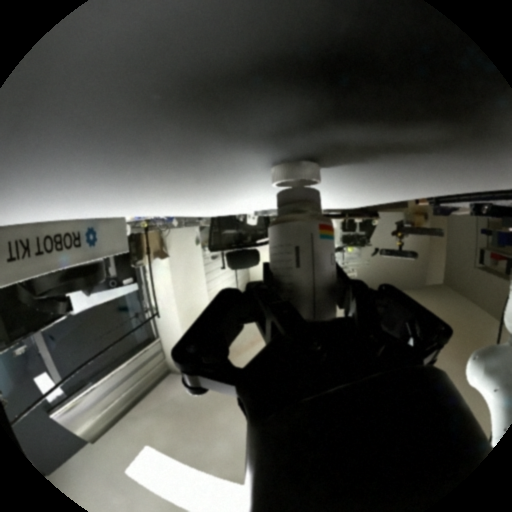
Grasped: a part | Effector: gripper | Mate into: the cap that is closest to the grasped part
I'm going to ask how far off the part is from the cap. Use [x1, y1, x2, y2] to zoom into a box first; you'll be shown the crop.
[220, 150, 440, 370]
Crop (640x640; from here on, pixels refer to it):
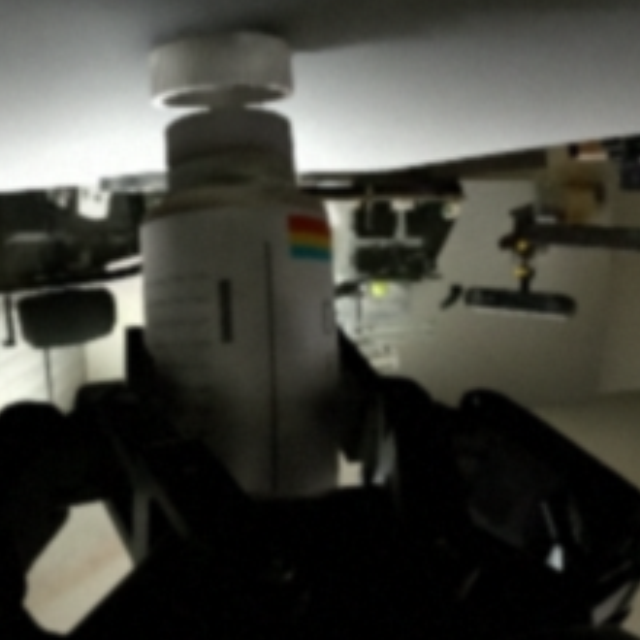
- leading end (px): (227, 130)
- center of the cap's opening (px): (222, 98)
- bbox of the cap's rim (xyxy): [160, 86, 285, 108]
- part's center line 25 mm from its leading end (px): (234, 219)
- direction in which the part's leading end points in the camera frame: [-0.03, -1.00, 0.06]
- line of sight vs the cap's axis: 80°
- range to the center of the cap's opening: 17.4 cm
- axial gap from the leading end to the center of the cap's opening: 9.3 mm
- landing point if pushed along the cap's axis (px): (225, 96)
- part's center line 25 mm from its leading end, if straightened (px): (233, 221)

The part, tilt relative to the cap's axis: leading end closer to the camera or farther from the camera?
farther

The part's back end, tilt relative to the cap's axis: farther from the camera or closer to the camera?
closer

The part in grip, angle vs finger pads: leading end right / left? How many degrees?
2° left

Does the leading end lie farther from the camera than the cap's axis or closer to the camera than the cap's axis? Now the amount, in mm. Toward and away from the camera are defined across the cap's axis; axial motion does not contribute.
Hard to tell from this view: somewhere between 18.0 mm closer and 2.0 mm farther. I'd look again from closer, or from another side.

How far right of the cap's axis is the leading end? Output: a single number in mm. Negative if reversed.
0.7
